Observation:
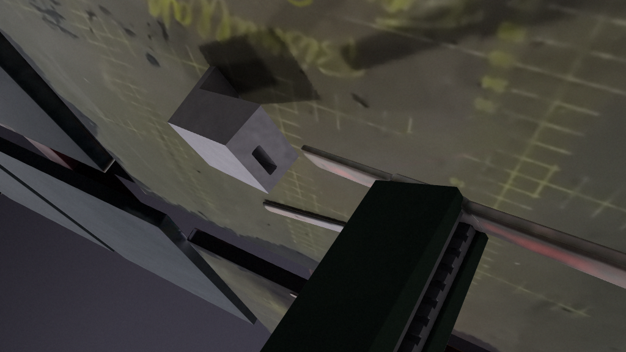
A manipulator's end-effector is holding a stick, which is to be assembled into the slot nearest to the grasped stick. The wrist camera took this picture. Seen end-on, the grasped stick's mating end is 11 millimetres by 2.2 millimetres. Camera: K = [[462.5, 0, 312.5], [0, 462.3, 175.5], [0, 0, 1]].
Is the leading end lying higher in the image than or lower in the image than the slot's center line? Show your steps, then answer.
Leading end at x=307, y=154, slot at x=264, y=160
Gap along the axis ≈ 21.7 mm
Pushed straight in, it lands at x=271, y=141
Its miss has a component of 19.5 px toward the top of the picture
Scale that way ≈ 2.62 px/mm
Offset = 19.5 / 2.62 = 7.4 mm
Final answer: Higher

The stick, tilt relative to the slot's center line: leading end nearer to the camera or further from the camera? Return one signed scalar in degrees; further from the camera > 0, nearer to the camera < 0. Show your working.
If it were straight, the stick would be seen about 43° from end-on
It's seen about 34° from end-on
Its back end leans 43 - 34 = 9° nearer to the camera, so its leading end points further from the camera
Final answer: 9

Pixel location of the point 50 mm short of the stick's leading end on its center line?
x=408, y=191

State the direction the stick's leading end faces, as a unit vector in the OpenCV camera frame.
[-0.53, -0.23, 0.82]

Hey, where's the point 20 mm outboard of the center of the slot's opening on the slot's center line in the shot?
x=297, y=173

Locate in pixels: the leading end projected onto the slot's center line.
x=300, y=174

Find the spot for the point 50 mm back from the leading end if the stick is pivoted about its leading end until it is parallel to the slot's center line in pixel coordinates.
x=427, y=195
